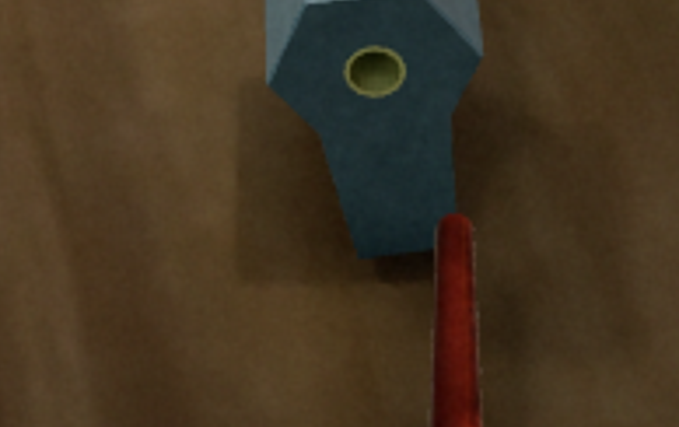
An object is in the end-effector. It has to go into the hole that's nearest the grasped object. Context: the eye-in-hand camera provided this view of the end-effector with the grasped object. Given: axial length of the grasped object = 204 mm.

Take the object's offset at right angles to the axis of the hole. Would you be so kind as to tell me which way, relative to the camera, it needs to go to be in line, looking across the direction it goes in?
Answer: Toward the camera

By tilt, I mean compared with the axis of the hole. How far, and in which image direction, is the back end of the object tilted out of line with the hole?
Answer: 4° to the left

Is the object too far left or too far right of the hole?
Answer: right
